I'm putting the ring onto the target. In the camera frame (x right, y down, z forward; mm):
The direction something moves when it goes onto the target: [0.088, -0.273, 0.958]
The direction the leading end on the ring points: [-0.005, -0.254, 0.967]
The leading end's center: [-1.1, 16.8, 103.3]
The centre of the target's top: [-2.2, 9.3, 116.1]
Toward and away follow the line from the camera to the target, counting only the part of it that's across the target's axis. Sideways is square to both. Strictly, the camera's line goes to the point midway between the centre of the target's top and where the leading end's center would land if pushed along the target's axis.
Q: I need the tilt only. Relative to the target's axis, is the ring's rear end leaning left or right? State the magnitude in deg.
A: 5° right
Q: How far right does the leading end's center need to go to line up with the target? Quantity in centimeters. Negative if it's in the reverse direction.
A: -0.31
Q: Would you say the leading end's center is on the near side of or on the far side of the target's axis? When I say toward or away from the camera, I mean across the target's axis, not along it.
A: far side
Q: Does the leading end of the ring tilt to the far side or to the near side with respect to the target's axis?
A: far side
